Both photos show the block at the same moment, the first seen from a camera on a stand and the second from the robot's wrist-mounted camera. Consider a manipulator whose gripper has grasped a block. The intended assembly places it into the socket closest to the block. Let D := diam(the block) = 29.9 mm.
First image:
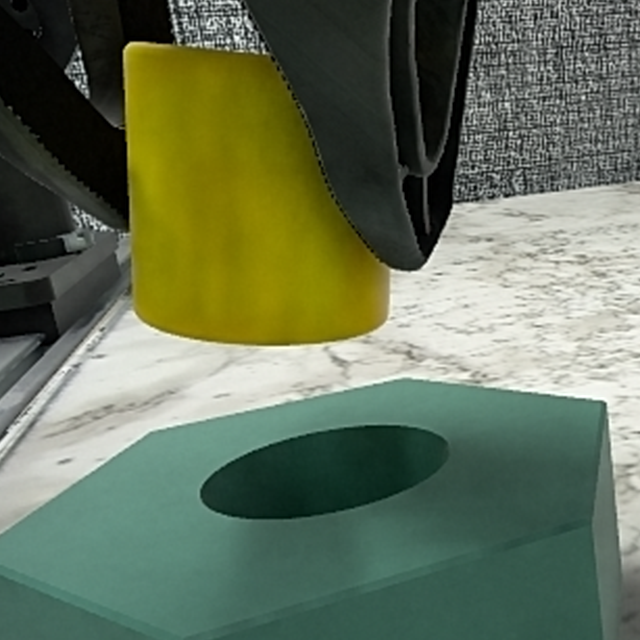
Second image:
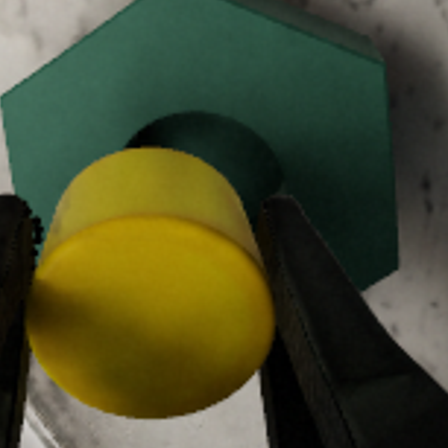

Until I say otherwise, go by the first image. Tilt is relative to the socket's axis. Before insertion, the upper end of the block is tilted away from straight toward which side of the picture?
Right
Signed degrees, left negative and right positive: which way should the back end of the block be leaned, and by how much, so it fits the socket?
-10.3°
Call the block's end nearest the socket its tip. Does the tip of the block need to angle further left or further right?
Further right
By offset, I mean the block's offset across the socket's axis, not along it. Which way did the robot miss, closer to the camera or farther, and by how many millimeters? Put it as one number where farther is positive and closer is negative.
+2.7 mm
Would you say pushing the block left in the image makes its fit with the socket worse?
Yes
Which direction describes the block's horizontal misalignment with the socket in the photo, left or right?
Left
